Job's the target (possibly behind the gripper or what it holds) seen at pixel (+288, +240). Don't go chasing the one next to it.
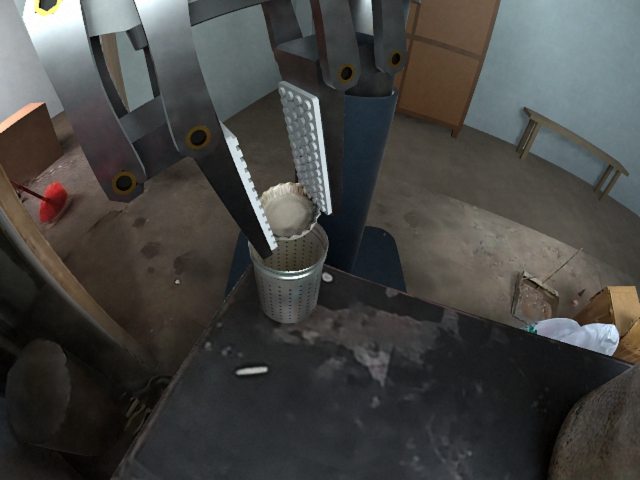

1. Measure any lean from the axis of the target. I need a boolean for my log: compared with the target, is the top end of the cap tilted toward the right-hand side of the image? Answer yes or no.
no
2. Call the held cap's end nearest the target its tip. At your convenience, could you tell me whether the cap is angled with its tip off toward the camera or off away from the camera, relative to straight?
Away
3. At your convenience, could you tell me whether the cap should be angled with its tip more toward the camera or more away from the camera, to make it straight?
Toward
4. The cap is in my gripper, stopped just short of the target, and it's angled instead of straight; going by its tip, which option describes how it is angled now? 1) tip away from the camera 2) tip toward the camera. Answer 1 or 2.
1
